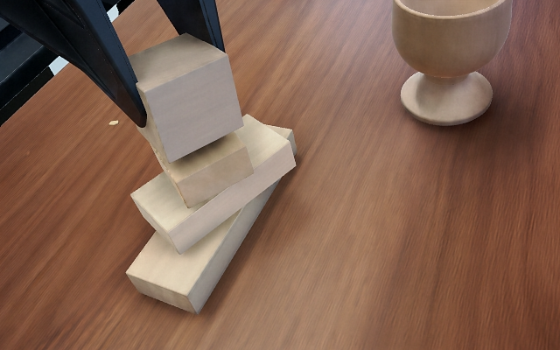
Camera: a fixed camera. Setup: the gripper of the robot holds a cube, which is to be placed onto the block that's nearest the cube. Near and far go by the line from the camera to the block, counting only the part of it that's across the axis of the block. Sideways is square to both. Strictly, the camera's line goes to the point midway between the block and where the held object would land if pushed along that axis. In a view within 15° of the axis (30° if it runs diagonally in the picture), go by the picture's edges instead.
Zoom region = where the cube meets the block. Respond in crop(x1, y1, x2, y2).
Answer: crop(90, 50, 290, 250)
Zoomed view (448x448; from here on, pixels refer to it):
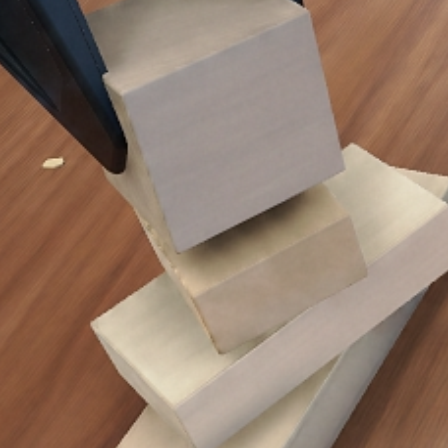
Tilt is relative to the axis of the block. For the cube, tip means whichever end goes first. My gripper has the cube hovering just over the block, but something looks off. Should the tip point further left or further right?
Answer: Further right.
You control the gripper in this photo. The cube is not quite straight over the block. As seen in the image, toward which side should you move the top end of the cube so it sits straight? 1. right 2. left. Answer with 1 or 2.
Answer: 2
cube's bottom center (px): x=224, y=176
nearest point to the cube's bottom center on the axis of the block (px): x=223, y=175
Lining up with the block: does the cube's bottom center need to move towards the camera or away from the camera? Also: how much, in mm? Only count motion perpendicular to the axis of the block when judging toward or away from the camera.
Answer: away, 0.4 mm
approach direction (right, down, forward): [0.18, 0.68, 0.71]
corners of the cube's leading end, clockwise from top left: x=106, y=181, x=264, y=107, x=348, y=171, x=177, y=256
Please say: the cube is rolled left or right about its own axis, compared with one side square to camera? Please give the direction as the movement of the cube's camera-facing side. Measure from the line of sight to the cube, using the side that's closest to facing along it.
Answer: right
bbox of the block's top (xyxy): [128, 125, 351, 297]
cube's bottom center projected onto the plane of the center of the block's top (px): x=237, y=207
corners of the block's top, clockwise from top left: x=128, y=200, x=276, y=125, x=351, y=212, x=190, y=297
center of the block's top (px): x=236, y=206
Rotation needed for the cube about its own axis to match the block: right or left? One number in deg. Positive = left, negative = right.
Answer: 5
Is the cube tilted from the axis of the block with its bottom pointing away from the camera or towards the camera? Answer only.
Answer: towards
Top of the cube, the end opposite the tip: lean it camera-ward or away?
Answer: Camera-ward
